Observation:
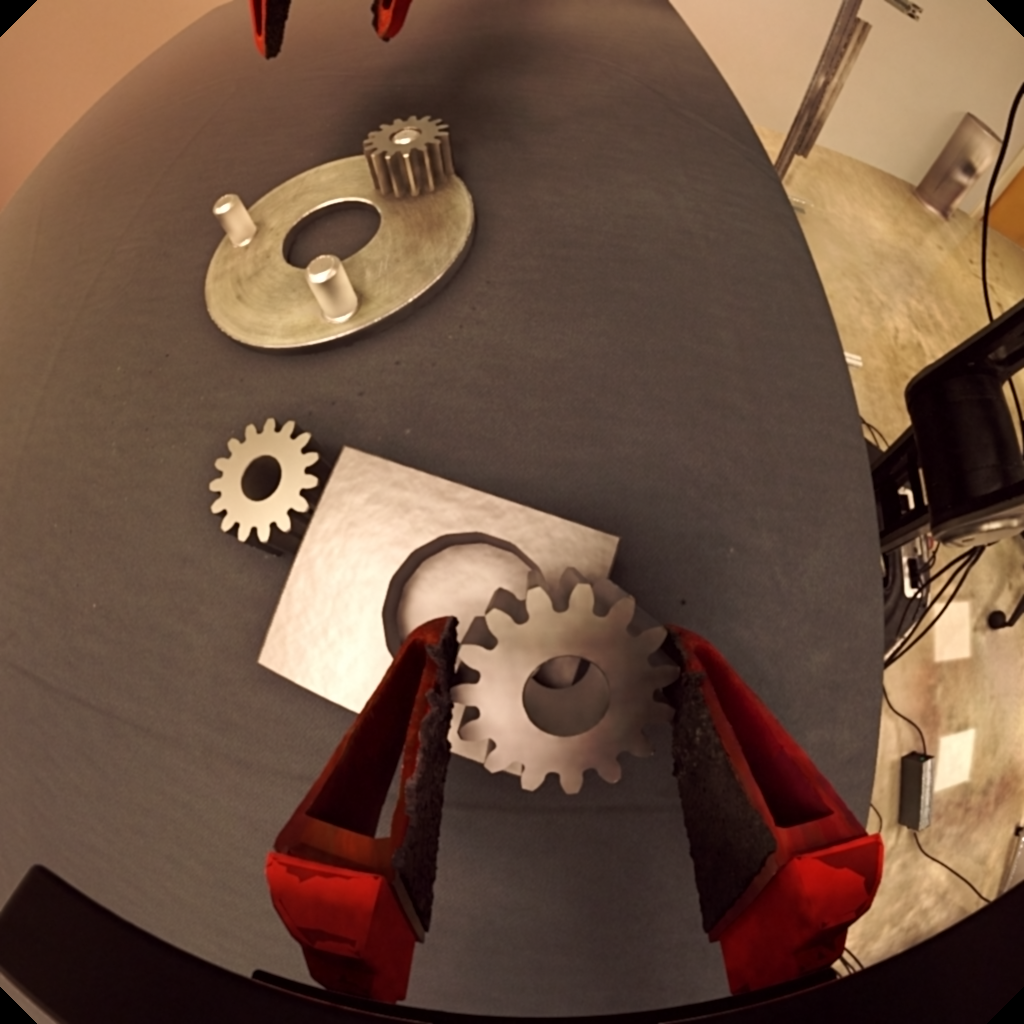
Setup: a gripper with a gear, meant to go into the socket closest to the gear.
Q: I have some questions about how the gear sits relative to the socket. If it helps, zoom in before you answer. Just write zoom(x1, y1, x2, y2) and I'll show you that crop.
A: zoom(300, 350, 830, 880)
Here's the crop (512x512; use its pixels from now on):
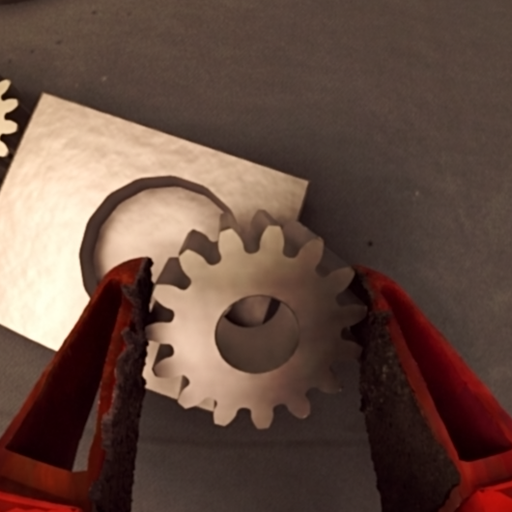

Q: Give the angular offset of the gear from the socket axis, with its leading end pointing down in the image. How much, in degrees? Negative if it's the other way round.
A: -14

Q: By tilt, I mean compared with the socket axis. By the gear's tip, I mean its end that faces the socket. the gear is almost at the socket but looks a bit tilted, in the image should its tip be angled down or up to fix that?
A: its tip should be angled down.

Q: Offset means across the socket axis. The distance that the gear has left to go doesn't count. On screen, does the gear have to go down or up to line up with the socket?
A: Up

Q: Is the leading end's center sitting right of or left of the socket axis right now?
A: right

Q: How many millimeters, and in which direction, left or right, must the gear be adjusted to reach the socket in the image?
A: 21.7 mm, left

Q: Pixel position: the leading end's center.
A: (249,297)

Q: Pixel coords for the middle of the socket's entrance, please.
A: (160,258)

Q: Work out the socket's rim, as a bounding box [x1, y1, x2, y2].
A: [79, 175, 245, 342]

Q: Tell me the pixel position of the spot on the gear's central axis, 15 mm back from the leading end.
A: (253,317)

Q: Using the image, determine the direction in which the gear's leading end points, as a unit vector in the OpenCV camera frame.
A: [0.03, 0.01, 1.00]

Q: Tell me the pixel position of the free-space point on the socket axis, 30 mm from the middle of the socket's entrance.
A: (142,250)

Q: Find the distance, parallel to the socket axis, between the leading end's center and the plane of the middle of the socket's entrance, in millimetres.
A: Unclear from nearly end-on: probably 4 to 16 mm. A side view would help.

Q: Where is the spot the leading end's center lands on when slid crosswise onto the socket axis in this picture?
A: (157,256)

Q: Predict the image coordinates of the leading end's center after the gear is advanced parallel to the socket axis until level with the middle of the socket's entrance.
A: (247,296)

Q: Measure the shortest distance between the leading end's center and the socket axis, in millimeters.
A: 23.8
